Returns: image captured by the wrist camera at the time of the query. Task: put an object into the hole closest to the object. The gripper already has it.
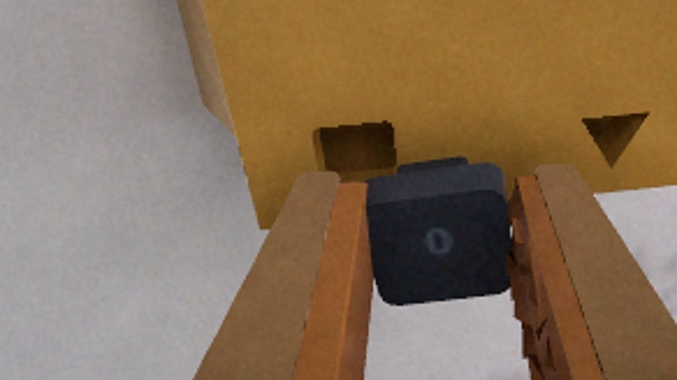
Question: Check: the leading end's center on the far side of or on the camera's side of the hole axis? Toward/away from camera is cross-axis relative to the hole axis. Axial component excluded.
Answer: Far side

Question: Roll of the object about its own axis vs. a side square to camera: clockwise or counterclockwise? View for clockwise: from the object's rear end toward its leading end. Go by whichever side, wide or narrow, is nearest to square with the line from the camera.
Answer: Counterclockwise

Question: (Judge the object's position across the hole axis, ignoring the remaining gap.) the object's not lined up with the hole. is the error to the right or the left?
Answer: to the right

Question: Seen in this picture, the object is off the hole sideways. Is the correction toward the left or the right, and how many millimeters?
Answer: Toward the left, 9.3 mm

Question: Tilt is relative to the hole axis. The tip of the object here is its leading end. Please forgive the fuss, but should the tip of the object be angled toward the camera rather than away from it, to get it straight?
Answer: No

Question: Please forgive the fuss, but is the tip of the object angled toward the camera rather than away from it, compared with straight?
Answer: Yes

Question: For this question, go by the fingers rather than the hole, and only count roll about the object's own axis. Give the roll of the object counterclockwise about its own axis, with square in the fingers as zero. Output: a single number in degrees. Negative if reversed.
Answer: 7.3

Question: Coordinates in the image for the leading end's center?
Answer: (436, 189)

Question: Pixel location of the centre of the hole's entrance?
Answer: (356, 161)

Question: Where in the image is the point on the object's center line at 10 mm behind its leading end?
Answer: (438, 242)

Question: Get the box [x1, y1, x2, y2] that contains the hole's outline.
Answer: [310, 120, 400, 200]

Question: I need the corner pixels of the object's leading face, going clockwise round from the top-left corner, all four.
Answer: (395, 165), (467, 155), (475, 212), (407, 221)

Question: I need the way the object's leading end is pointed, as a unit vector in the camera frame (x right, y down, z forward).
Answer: [0.00, -0.62, 0.79]

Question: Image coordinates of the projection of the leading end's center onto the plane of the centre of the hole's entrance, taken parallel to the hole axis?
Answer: (435, 184)

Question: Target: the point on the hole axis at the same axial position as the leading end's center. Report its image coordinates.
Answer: (356, 166)

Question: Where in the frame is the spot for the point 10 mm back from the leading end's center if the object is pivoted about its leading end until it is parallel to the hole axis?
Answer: (445, 233)

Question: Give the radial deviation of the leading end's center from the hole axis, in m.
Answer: 0.0101 m
